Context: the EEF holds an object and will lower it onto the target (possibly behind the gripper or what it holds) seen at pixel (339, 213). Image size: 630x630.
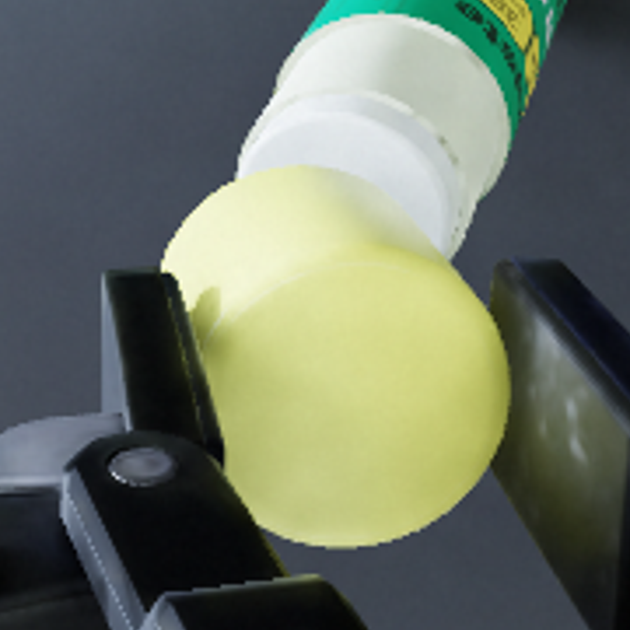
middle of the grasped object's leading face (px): x=296, y=300
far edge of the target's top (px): x=296, y=294
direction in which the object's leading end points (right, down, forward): [-0.01, -0.23, 0.97]
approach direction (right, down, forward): [0.40, -0.40, 0.82]
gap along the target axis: 11.6 mm
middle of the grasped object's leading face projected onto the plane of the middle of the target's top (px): x=322, y=250
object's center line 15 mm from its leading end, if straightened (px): x=257, y=372
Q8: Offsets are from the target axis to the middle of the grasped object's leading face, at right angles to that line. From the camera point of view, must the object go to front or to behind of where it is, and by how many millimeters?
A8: To front, 5.5 mm
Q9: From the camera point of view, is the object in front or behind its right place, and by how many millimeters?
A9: Behind, 5.5 mm
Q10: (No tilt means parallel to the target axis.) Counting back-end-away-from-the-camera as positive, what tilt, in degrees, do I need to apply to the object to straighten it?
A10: 21 degrees
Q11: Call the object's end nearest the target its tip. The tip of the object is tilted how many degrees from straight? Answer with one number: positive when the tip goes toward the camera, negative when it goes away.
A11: -21°
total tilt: 27 degrees
